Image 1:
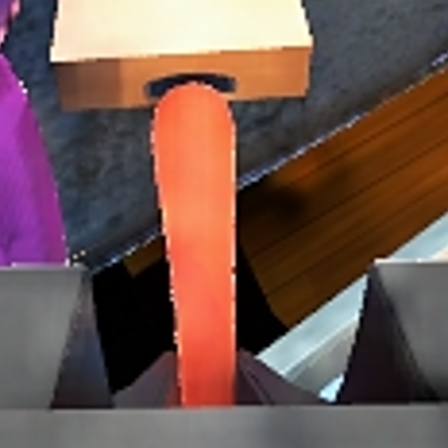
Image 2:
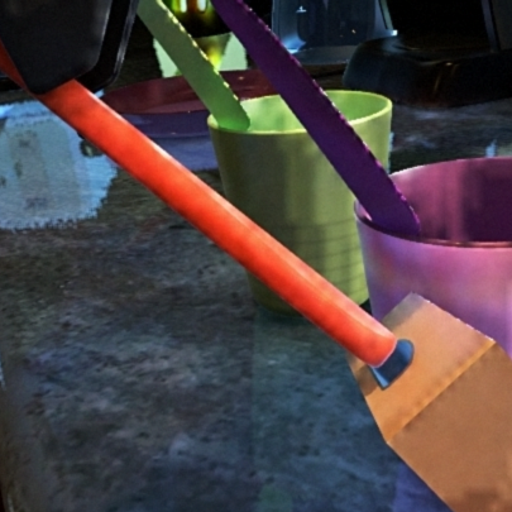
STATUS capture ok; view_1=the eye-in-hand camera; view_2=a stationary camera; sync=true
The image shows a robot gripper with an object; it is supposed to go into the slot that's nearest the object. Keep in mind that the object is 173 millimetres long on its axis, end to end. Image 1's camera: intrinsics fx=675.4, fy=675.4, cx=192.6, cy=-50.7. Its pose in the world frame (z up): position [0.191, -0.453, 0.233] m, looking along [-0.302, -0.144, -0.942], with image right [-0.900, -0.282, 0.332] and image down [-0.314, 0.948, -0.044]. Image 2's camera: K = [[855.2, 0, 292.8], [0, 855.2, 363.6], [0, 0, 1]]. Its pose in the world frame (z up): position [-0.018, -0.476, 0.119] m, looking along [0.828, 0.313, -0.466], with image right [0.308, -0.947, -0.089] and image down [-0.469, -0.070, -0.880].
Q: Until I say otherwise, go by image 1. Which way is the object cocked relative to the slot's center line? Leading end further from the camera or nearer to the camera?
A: nearer

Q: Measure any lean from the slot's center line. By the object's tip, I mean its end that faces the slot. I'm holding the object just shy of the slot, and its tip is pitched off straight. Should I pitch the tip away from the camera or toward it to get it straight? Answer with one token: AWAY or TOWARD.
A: AWAY
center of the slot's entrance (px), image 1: [190, 84]
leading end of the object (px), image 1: [191, 87]
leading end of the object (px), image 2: [388, 354]
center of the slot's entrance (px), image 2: [392, 359]
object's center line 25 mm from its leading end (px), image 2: [282, 269]
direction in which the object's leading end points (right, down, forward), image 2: [0.78, 0.61, 0.12]
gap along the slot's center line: 1 mm
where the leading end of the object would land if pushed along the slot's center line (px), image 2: [393, 359]
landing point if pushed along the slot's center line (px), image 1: [191, 84]
